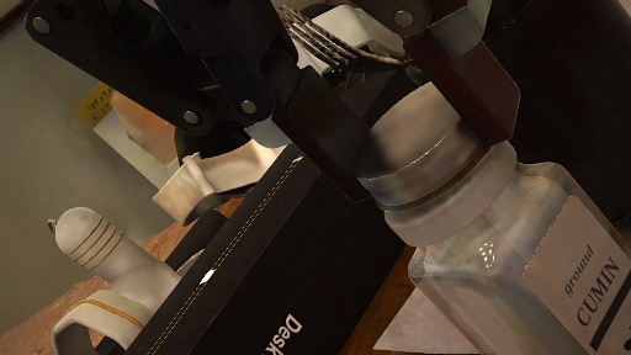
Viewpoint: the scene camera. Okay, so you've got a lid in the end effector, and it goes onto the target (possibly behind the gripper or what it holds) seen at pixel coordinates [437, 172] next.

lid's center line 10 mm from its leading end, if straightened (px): (415, 131)
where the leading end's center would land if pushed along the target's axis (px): (442, 162)
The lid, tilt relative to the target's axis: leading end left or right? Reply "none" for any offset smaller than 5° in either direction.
none
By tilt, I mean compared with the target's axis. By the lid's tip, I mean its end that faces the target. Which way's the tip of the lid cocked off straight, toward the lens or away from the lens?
Away
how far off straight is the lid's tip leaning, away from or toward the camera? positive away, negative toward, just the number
+4.4°
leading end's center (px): (437, 156)
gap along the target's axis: 2 mm
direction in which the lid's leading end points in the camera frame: [0.63, 0.69, 0.36]
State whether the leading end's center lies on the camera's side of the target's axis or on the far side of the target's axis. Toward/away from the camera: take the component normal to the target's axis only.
far side
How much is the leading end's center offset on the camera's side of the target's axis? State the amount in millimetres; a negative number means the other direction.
-3
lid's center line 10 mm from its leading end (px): (416, 131)
